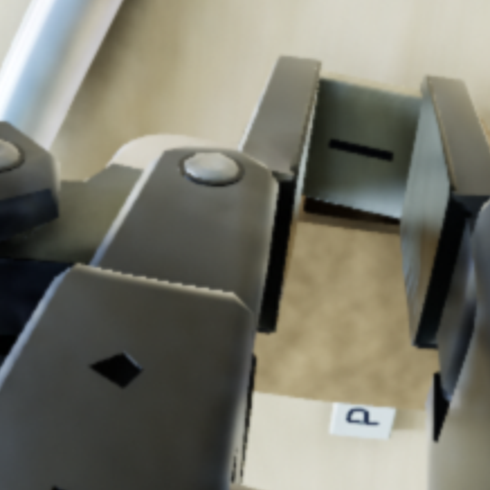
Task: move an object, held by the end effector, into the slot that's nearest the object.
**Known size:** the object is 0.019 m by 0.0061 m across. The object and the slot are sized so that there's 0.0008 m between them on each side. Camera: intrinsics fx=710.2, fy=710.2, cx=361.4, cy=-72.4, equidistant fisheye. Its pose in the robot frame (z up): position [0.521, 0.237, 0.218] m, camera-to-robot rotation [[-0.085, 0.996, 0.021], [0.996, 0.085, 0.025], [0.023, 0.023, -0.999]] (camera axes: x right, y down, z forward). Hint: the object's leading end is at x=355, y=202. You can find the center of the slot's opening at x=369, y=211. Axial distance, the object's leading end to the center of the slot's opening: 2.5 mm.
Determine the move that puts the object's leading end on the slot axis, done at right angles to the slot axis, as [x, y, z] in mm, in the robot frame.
[0.2, 2.6, -2.6]
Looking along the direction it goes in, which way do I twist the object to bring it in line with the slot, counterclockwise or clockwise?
Twist it 15° counterclockwise.
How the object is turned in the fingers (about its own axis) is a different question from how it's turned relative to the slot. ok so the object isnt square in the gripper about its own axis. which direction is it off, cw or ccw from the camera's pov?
cw
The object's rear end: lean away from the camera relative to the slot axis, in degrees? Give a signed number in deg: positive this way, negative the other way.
1
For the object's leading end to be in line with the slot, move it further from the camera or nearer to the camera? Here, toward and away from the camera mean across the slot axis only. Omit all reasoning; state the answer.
further
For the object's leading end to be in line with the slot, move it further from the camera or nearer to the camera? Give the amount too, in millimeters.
2.9 mm further
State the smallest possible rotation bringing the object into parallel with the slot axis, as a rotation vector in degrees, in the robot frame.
[0, 1, 0]
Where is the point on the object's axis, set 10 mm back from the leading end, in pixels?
x=365, y=141
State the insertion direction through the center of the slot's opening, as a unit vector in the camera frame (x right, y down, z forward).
[-0.16, 0.99, 0.02]
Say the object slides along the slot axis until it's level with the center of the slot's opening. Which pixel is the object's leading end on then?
x=352, y=216
